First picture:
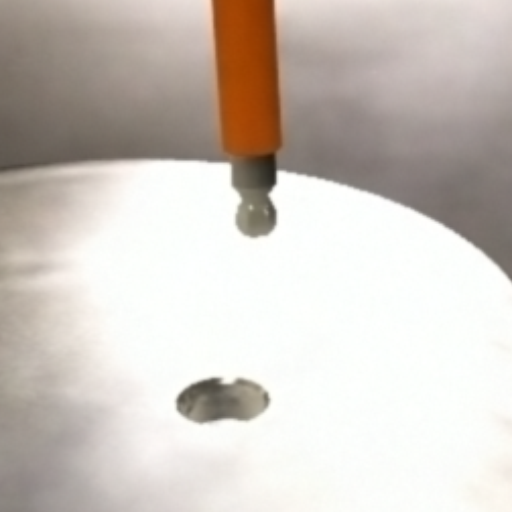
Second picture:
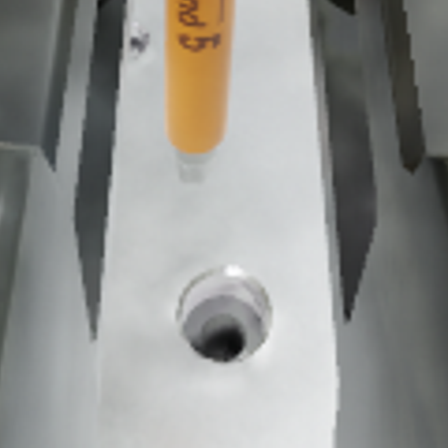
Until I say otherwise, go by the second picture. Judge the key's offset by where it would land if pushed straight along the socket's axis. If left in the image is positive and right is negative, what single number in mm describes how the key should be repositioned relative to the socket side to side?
-5 mm
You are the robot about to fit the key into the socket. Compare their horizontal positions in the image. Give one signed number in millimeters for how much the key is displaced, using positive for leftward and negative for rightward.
+5 mm
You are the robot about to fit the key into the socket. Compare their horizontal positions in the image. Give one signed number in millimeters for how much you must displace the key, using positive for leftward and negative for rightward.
-5 mm
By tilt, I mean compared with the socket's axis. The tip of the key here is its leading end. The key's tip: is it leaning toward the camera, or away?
away
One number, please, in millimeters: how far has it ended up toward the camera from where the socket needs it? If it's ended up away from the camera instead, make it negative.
-5 mm
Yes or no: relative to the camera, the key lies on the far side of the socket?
Yes
